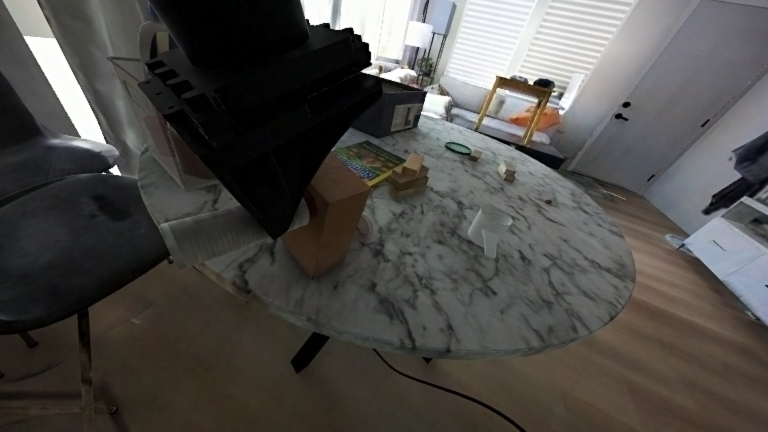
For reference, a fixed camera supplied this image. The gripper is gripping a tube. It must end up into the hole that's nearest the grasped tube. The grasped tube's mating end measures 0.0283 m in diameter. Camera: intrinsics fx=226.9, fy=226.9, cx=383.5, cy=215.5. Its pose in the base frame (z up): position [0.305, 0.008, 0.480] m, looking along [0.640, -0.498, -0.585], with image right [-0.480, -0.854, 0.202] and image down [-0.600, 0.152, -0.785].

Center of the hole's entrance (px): x=306, y=203
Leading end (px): x=300, y=208
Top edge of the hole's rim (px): x=299, y=185
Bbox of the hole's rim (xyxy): [296, 185, 317, 220]
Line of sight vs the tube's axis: 65.6°
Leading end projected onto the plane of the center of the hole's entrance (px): x=306, y=206
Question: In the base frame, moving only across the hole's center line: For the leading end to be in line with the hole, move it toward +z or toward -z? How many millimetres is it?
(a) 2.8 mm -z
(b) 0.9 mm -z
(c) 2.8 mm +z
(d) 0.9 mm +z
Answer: c
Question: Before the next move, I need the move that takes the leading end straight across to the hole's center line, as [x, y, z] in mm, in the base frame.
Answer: [0.3, 0.1, 2.8]
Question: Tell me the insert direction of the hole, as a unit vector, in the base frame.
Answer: [0.31, -0.95, 0.00]
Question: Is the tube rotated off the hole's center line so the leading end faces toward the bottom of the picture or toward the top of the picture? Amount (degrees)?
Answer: Down, 1.8°
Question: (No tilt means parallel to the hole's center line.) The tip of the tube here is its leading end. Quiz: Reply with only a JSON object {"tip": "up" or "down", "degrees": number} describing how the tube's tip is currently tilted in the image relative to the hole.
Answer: {"tip": "down", "degrees": 1.8}
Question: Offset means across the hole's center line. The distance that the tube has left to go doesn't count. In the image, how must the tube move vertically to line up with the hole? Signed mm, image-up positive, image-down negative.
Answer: +2.3 mm
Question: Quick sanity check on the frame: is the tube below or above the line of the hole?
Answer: Below
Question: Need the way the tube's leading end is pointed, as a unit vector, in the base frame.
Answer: [0.30, -0.96, -0.02]
